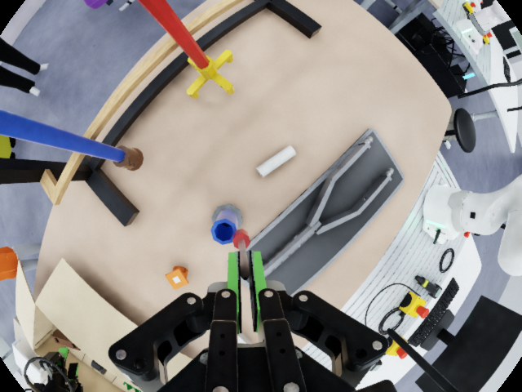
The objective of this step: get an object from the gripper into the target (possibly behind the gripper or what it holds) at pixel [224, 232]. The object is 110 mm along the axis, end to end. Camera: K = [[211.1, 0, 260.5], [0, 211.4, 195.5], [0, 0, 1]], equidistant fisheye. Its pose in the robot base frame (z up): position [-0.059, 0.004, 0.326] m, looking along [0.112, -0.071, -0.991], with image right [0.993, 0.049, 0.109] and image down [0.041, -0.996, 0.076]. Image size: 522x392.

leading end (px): (241, 236)
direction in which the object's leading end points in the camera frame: [-0.12, -0.07, 0.99]
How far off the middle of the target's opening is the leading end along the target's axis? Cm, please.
Unclear from nearly end-on: about 0.00 to 2.00 cm. A side view would settle it.
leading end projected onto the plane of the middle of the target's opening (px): (240, 235)
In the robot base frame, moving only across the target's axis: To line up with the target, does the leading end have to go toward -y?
no
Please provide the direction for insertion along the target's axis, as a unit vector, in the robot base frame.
[0.00, 0.00, -1.00]
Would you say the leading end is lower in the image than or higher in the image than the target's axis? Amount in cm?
lower, 0.50 cm
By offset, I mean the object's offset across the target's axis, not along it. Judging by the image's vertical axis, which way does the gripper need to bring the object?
Up
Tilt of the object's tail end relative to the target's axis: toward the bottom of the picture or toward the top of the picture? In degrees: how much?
0 degrees
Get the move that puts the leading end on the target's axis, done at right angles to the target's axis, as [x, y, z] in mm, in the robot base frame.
[-20.0, 4.1, 0.0]
